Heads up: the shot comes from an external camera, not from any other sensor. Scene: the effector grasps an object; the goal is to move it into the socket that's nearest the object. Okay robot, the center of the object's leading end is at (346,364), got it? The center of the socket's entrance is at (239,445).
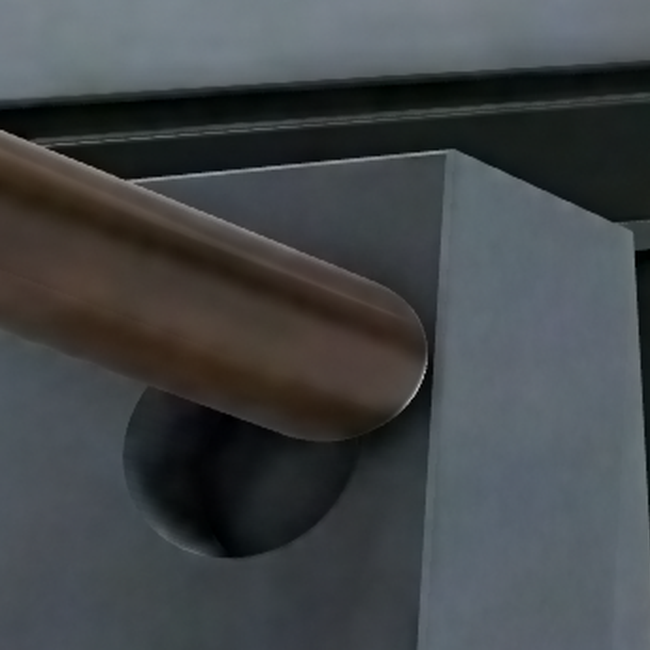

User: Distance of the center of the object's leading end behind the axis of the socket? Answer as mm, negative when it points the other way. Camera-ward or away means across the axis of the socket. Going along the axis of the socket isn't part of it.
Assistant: -8
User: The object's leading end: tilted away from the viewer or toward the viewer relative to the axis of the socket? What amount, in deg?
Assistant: 1° away
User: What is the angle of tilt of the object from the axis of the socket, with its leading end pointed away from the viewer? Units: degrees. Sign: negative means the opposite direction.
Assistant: 1
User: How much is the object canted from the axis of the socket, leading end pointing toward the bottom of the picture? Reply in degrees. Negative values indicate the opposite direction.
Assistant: 0
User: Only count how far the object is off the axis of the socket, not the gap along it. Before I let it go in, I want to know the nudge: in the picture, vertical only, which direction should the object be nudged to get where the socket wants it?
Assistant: Down
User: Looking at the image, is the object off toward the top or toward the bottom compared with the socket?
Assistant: It's off toward the top of the image.
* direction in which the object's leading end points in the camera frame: [0.55, 0.20, 0.81]
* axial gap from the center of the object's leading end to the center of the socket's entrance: 1 mm
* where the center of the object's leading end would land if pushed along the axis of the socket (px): (356,368)
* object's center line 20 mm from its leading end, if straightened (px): (200,307)
